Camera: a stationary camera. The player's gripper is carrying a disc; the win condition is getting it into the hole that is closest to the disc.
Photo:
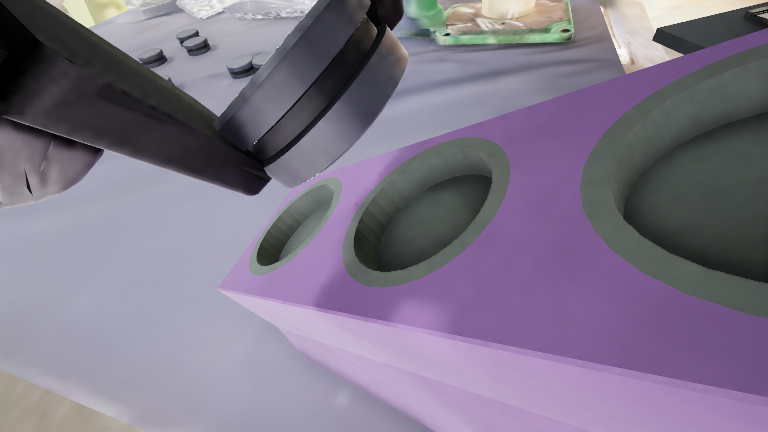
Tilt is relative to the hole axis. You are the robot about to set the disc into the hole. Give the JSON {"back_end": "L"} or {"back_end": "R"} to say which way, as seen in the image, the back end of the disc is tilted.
{"back_end": "L"}
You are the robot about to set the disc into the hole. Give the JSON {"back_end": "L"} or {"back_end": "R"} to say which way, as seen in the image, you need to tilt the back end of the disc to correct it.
{"back_end": "R"}
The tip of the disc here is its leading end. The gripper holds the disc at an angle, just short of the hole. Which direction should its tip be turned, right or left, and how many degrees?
Left, 6 degrees
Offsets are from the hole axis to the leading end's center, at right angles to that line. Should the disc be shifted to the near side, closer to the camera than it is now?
No
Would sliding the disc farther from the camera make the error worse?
No
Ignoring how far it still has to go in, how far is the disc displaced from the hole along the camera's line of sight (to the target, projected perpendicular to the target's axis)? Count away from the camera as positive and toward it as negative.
-2 mm
